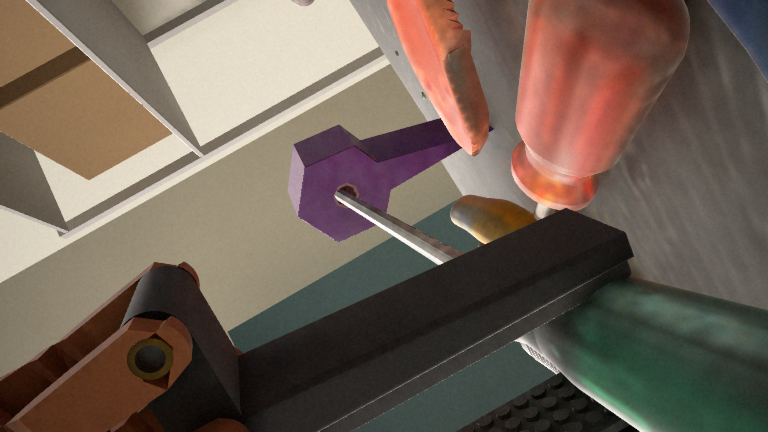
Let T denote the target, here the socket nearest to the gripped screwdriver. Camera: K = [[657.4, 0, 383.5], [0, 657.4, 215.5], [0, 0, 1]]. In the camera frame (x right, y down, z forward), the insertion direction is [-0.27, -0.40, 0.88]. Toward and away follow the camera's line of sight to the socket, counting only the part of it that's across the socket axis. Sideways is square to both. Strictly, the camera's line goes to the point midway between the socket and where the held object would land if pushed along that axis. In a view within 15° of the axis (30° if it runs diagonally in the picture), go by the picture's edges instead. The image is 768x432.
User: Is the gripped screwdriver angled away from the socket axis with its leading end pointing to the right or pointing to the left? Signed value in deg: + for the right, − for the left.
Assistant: -10
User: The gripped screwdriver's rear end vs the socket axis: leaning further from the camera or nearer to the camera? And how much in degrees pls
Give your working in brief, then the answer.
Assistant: Leading end at [340, 194]
50 mm back along its center line: [379, 213]
If it were straight, that would be at [370, 247]
The difference has a component of 21.9 px nearer to the camera
At about 2.47 px/mm, that's 21.9 / 2.47 = 8.9 mm
Its rear end leans asin(8.9 / 50) = 10° that way, so its leading end points further from the camera
Answer: 10 deg nearer
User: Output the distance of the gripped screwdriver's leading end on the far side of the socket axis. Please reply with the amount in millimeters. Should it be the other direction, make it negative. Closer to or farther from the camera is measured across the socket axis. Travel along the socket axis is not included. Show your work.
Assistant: Leading end at [340, 194], socket at [346, 195]
Gap along the axis ≈ 12.1 mm
Pushed straight in, it lands at [334, 184]
Its miss has a component of 15.7 px nearer to the camera
Scale that way ≈ 2.07 px/mm
Offset = 15.7 / 2.07 = 7.6 mm
Answer: -7.6
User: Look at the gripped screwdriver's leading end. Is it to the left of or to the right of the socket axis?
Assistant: Left
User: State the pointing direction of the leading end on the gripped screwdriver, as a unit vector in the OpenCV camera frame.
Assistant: [-0.34, -0.16, 0.93]
